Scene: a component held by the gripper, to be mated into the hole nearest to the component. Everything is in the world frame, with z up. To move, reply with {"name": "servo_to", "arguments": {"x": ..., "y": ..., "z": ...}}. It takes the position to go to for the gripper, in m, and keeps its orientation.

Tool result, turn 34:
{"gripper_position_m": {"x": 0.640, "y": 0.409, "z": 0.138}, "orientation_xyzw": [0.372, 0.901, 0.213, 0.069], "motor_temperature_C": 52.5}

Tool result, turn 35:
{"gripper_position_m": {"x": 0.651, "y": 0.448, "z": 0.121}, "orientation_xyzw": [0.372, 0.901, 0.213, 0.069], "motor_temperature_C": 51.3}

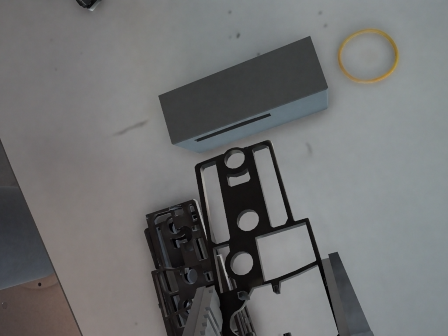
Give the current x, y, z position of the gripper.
{"x": 0.651, "y": 0.448, "z": 0.121}
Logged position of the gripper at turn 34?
{"x": 0.640, "y": 0.409, "z": 0.138}
